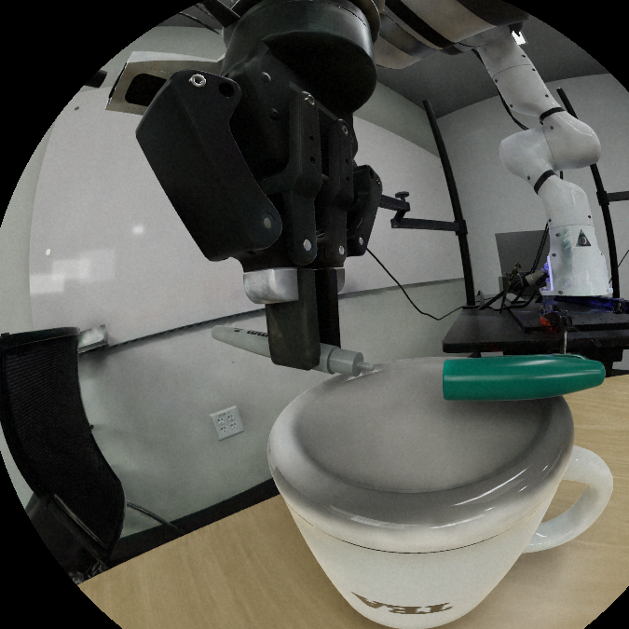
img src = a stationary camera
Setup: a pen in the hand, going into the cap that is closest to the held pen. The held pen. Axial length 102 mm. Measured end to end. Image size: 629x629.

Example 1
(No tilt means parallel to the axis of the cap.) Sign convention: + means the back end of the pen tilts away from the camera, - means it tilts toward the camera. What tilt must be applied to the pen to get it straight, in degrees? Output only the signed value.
+3
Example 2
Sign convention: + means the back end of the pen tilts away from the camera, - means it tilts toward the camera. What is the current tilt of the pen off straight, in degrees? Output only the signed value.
-3
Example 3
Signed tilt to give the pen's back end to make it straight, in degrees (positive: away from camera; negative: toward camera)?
+3°
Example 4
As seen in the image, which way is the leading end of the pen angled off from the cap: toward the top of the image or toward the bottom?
bottom
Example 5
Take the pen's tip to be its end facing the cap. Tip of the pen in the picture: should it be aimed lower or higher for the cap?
higher
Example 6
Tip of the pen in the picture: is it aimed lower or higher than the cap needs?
lower
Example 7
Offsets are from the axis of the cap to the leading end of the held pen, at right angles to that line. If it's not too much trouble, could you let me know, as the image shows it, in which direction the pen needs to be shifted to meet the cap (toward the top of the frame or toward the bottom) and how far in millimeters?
Toward the bottom of the frame, 4 mm
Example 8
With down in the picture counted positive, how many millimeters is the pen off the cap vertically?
-4 mm
